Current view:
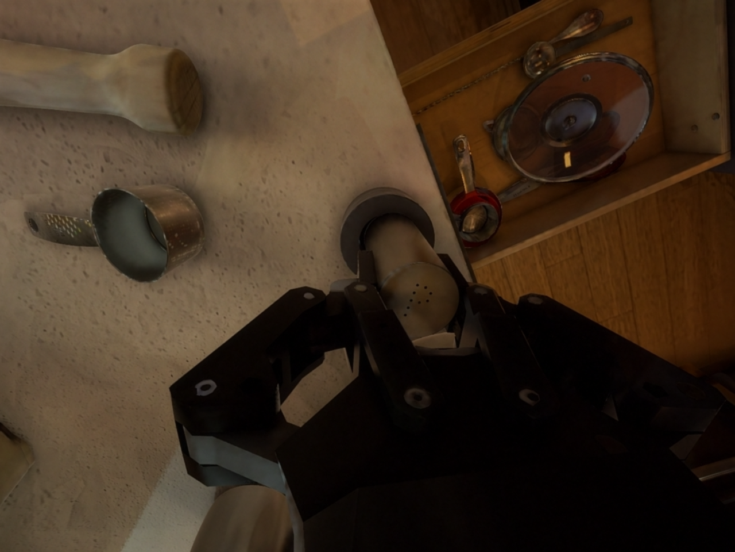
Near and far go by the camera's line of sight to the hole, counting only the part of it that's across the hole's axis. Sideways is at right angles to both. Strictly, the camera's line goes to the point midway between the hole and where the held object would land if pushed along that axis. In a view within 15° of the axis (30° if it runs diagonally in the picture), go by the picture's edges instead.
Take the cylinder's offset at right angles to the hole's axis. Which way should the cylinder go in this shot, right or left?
It should go left.
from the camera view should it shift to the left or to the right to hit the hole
to the left
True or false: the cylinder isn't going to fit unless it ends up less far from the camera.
False
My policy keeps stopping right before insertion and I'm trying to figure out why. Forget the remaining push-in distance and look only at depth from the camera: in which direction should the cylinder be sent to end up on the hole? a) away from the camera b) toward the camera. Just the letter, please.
a
